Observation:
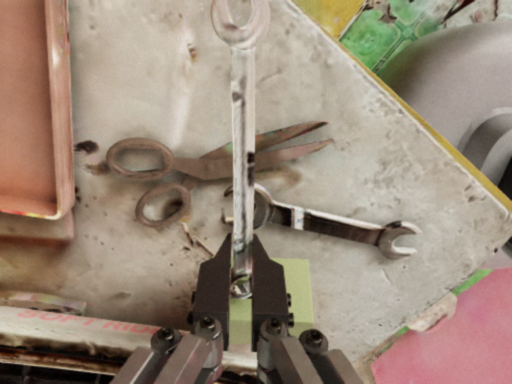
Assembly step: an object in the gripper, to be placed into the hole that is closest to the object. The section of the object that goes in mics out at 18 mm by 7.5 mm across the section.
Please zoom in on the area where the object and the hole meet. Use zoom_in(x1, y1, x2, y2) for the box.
zoom_in(150, 190, 310, 350)
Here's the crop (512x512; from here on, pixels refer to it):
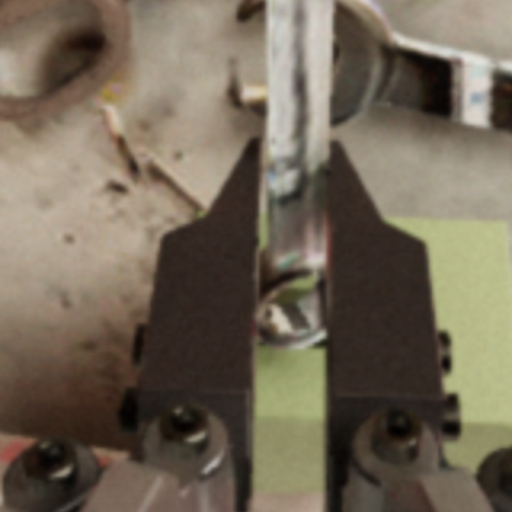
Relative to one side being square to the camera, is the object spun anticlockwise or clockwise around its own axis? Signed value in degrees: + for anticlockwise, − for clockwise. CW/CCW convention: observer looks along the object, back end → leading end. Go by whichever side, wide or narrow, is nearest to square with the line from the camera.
20.3
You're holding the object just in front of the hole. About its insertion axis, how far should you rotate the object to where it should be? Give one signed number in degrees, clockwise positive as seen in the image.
+23.4°
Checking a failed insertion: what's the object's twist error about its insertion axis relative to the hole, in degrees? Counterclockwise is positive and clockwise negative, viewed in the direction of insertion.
23.4°
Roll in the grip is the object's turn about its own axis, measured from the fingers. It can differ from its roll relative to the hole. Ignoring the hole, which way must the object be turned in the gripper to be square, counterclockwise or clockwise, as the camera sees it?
It must be turned clockwise in the gripper.
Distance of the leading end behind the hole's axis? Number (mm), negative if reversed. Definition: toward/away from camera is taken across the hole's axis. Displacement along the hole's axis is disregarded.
-6.7
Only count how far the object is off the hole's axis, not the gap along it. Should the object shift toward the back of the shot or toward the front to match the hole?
Toward the back
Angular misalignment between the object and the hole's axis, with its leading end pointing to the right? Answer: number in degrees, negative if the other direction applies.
0.2
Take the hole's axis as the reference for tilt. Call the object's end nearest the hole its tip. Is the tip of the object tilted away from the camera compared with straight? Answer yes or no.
no
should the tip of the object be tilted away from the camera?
yes
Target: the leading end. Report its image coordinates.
(295, 334)
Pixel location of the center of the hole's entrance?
(299, 317)
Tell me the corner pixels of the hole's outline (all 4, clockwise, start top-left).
(241, 286), (359, 290), (359, 348), (236, 345)
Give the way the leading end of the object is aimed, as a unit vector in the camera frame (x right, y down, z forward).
[-0.01, 0.90, 0.43]
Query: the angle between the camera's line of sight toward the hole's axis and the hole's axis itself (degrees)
24.5°
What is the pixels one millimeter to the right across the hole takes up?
5.6
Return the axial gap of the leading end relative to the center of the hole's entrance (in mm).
8.1 mm
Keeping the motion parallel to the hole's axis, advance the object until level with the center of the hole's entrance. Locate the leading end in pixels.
(295, 353)
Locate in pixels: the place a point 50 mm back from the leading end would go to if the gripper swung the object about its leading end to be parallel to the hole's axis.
(294, 176)
